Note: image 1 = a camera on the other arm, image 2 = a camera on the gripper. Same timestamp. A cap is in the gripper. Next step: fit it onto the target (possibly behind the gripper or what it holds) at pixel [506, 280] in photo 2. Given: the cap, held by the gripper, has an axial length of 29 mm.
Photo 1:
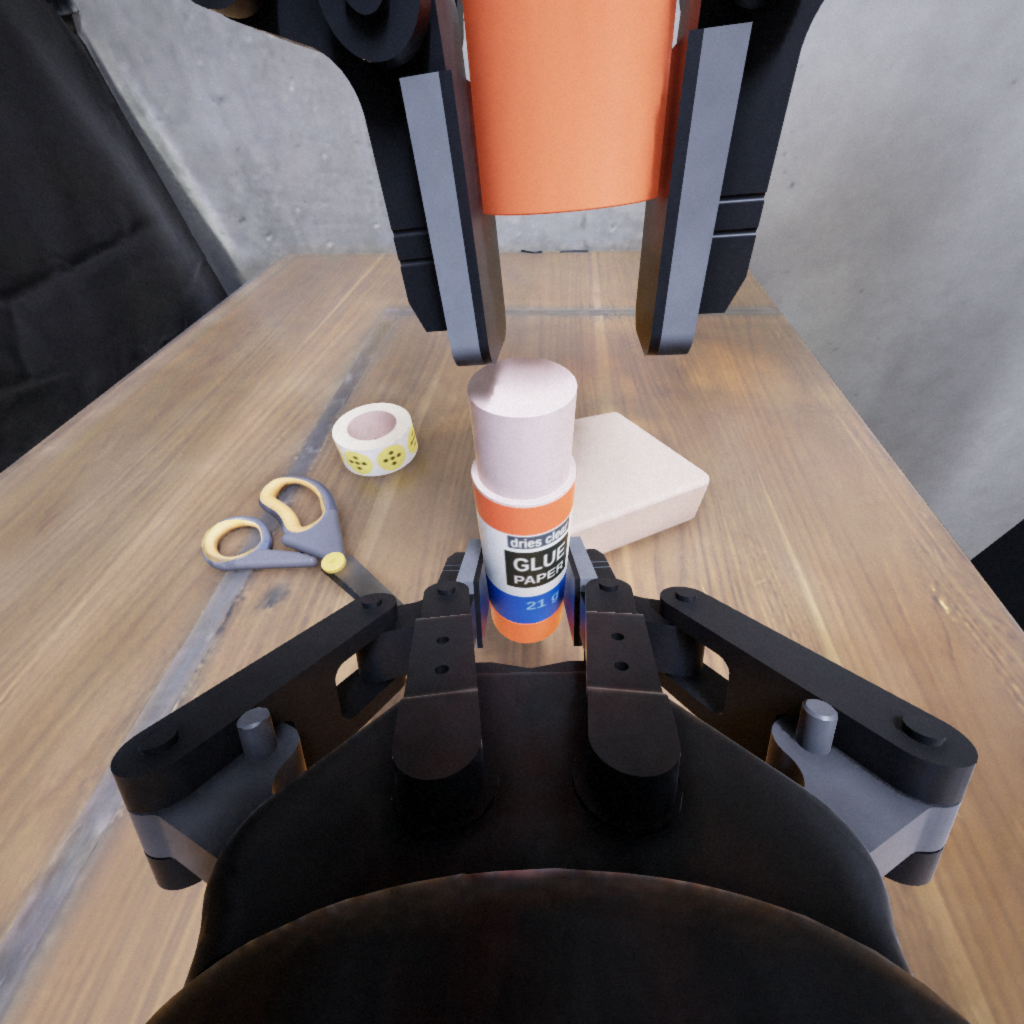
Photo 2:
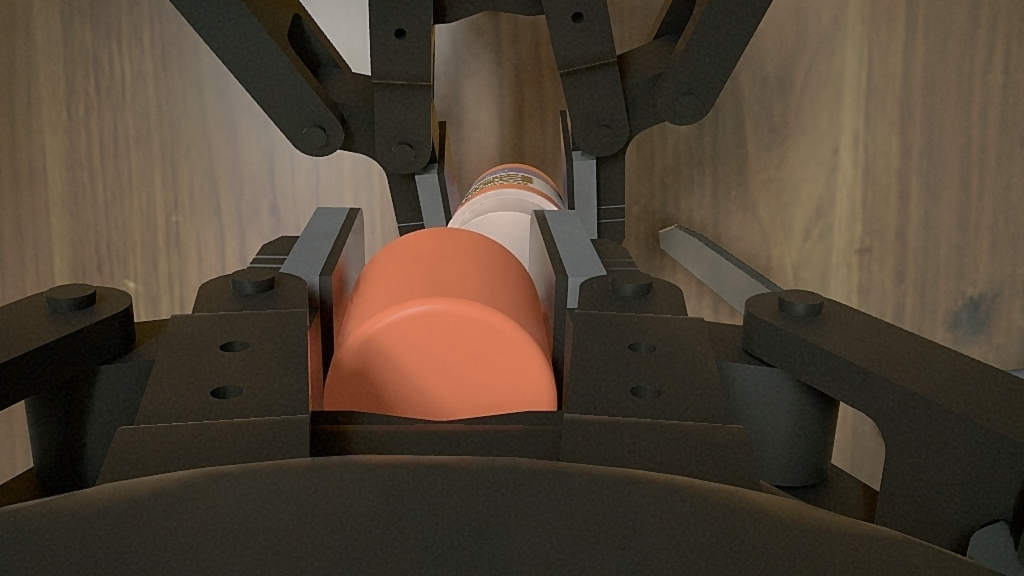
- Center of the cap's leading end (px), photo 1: [568, 203]
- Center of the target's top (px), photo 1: [521, 384]
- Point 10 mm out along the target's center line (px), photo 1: [521, 339]
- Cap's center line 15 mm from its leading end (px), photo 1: [567, 69]
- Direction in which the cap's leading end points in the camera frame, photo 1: [0.08, 0.77, 0.63]
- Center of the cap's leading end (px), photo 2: [445, 319]
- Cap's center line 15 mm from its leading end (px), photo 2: [443, 362]
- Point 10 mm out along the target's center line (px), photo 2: [505, 291]
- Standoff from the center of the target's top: 32 mm
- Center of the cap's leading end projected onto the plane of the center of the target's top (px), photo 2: [460, 278]
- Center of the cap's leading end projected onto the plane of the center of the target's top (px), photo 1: [558, 385]

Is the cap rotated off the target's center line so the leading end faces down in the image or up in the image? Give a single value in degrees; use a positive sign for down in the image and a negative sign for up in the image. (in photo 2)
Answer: -8.6

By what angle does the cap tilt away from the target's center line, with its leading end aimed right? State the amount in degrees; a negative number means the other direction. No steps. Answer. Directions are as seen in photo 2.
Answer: -3.6

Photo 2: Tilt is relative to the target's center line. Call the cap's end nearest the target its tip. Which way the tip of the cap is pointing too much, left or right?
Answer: It points too much to the left.
